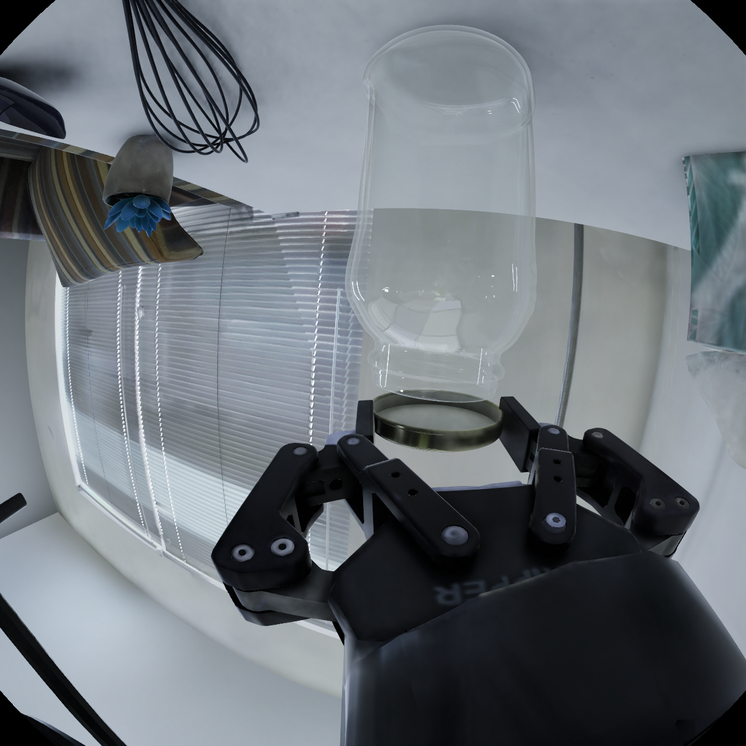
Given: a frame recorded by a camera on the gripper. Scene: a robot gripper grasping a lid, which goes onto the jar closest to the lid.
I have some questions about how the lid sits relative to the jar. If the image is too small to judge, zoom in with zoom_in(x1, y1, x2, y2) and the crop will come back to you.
zoom_in(300, 330, 510, 540)
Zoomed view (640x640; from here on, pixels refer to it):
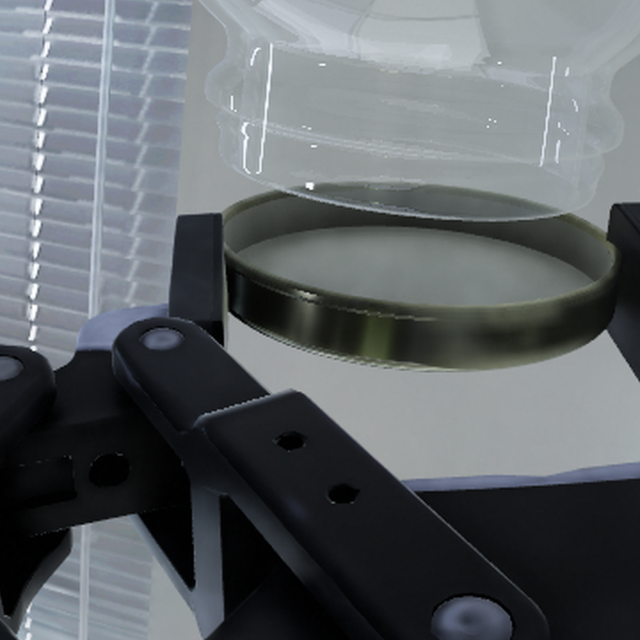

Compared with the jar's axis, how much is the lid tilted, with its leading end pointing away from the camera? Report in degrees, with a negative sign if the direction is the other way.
-2.0

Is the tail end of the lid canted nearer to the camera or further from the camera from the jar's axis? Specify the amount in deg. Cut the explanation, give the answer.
Further, 2.0°

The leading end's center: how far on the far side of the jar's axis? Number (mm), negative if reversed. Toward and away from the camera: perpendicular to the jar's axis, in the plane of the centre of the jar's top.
7.1

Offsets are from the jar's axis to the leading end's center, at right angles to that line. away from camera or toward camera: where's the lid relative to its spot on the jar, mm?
away from camera, 7.1 mm

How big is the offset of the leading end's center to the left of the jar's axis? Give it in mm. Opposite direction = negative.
-2.9
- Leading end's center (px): (418, 232)
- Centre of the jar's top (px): (407, 171)
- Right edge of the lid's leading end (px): (621, 246)
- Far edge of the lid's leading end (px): (422, 181)
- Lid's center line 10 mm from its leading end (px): (413, 290)
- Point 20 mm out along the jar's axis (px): (391, 295)
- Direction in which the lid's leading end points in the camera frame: [0.03, -0.98, -0.21]
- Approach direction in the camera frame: [0.08, -0.98, -0.18]
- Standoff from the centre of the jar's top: 11.2 mm
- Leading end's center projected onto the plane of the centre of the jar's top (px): (426, 164)
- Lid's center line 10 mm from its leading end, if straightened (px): (410, 290)
